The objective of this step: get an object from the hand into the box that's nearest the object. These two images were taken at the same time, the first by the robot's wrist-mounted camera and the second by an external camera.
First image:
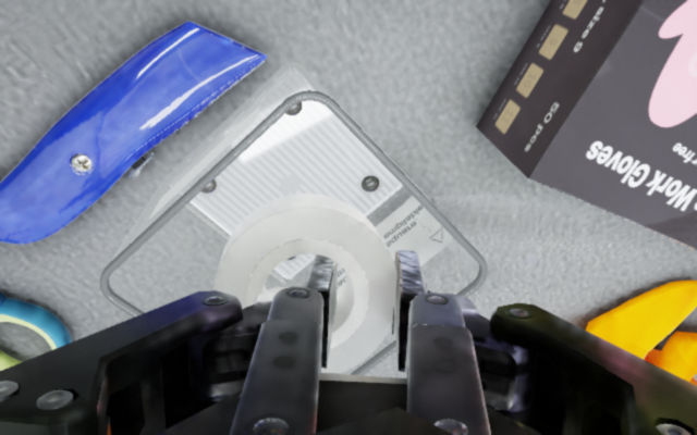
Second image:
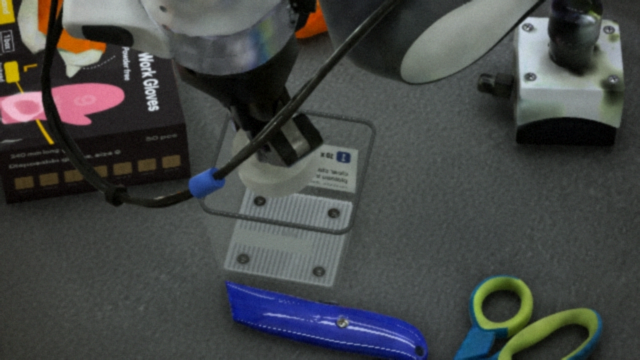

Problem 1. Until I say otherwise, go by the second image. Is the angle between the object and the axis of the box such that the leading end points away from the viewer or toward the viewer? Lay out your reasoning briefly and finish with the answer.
Leading end at (278,161)
10 mm back along its center line: (275,153)
If it were straight, that would be at (278,151)
The difference has a component of 2.2 px toward the viewer
At about 1.17 px/mm, that's 2.2 / 1.17 = 1.9 mm
Its back end leans asin(1.9 / 10) = 11° that way, so its leading end points away from the viewer
Final answer: Away
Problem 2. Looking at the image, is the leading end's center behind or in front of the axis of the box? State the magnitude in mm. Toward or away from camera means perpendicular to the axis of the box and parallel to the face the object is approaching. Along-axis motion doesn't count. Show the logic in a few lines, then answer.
The second image: leading end at (278,161), box at (289,164)
The first image: leading end at (305,275), box at (304,281)
Let g be the gap along the axis, d the offset away from the second image's camera, and s the offset to the right in the second image
s ≈ -6.8 mm
In the second image it looks 1.8 mm out along the axis: 0.66 g + 0.75 d = 1.8
In the first image it looks 0.8 mm across the axis (right is positive): 0.75 d - 0.66 s = 0.8
Solving: g = 8.3 mm, d = -4.9 mm
Final answer: In front, 4.9 mm
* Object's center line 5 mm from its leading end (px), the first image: (306,280)
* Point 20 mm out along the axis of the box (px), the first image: (309,319)
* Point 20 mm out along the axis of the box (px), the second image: (289,143)
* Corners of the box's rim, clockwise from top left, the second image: (234,100), (374,122), (347,231), (200,207)
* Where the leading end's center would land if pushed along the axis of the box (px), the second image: (278,169)
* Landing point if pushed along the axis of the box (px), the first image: (303,260)
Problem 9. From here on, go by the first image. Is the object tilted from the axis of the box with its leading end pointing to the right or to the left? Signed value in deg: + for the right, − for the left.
1
